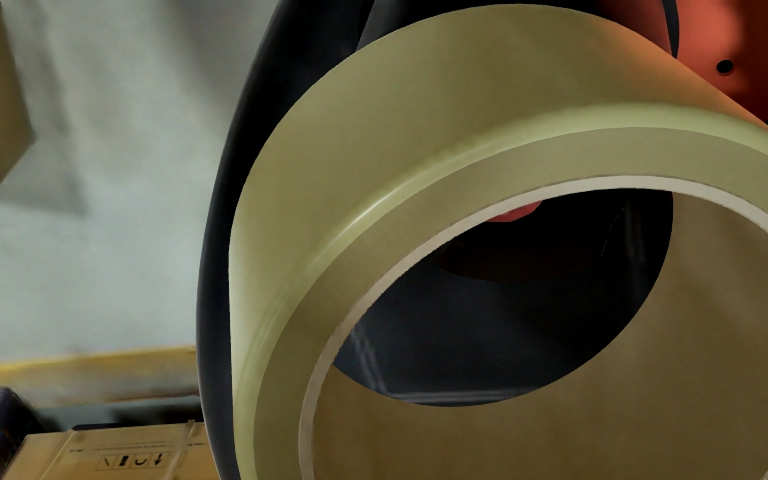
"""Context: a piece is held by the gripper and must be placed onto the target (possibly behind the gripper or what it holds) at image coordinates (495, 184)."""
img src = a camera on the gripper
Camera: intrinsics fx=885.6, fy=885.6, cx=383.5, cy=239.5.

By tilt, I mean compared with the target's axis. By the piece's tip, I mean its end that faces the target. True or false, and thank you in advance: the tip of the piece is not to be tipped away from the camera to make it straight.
True
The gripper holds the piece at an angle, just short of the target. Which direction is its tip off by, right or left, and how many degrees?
Left, 19 degrees
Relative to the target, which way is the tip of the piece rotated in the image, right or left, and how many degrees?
Left, 19 degrees
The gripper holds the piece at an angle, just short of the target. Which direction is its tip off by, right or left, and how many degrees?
Left, 19 degrees
